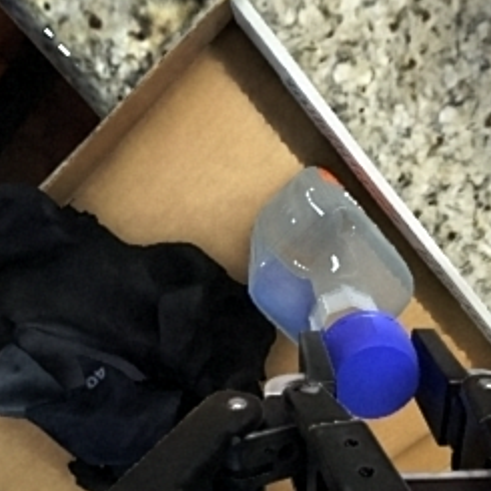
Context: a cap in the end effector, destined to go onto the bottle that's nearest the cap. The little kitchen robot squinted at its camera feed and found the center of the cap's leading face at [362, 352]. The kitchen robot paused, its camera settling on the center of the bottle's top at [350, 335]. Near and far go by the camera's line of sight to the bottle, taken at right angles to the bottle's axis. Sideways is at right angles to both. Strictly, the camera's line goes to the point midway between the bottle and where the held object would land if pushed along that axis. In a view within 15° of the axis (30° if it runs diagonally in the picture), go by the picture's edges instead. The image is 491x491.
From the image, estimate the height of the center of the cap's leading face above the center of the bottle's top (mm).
11 mm

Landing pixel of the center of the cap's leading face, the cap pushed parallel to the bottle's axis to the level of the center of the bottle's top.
[357, 339]

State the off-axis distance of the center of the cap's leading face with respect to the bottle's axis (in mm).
3 mm
